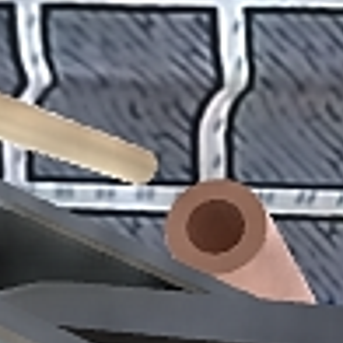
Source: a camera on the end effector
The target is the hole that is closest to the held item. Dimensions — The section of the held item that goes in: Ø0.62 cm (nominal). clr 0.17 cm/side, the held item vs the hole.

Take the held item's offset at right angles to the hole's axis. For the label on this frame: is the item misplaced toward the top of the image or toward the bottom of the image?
Top
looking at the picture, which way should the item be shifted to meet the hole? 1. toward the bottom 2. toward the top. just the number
1
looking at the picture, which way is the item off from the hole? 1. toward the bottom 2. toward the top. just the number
2
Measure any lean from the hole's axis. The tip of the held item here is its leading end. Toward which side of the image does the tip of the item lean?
Right
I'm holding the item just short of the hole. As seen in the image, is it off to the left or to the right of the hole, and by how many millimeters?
To the left, 7.1 mm
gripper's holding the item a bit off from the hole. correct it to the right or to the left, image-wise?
to the right
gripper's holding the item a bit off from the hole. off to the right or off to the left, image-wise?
to the left
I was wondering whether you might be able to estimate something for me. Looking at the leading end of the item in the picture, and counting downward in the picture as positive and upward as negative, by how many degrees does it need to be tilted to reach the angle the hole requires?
+10°
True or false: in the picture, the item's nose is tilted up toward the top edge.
True
